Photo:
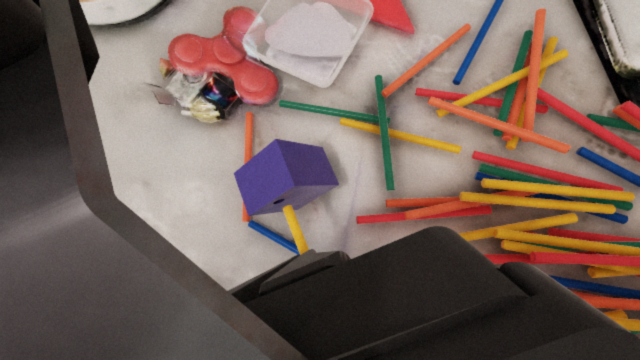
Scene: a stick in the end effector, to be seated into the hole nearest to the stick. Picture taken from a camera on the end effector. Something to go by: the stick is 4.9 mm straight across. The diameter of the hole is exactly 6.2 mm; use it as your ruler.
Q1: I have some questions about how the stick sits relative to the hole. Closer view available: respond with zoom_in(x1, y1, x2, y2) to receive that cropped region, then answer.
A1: zoom_in(240, 150, 340, 250)
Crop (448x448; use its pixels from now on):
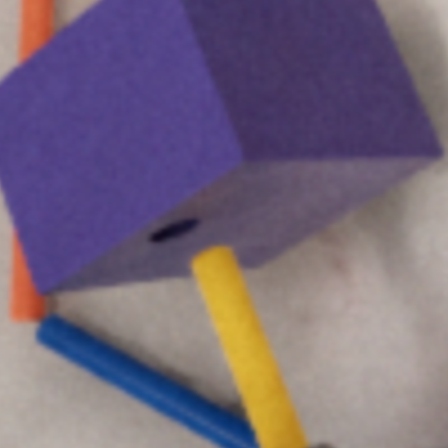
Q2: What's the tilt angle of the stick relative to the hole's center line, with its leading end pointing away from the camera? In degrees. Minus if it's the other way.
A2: 4
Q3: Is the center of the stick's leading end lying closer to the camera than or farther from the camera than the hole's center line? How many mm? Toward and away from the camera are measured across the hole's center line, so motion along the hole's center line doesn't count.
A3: 2 mm closer
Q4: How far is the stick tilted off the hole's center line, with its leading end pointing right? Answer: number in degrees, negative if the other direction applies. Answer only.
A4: 0
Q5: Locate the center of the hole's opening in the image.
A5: (174, 230)
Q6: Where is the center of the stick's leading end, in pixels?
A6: (210, 254)
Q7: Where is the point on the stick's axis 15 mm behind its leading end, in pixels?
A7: (258, 378)
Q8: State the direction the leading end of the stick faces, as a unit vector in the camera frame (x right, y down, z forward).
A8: [-0.38, -0.86, 0.33]
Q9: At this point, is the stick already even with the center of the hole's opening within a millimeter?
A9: No
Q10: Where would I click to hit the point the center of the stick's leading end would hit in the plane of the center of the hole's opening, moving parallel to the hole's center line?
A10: (195, 217)
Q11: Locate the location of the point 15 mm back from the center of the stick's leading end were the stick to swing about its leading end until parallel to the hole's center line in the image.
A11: (259, 379)
